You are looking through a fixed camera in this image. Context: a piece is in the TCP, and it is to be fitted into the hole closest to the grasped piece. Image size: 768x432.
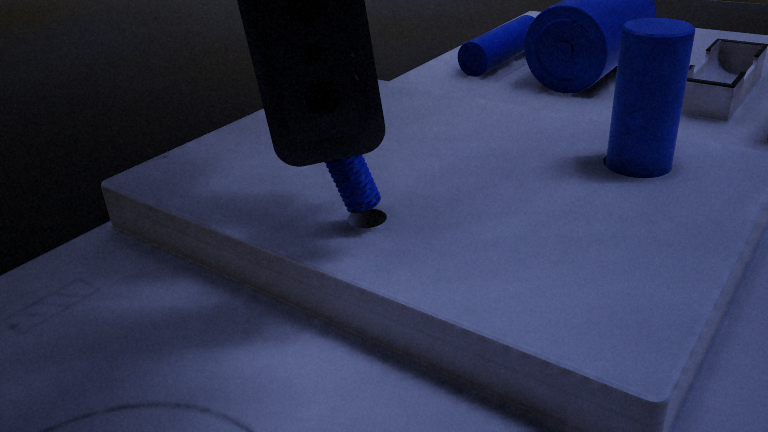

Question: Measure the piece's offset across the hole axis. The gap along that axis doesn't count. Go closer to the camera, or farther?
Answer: Farther.
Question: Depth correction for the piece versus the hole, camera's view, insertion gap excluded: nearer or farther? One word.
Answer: farther
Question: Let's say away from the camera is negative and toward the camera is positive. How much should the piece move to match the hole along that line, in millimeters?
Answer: -3.6 mm
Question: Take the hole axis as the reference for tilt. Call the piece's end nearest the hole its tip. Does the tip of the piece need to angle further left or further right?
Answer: Further left
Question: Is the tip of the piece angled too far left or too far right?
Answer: Too far right
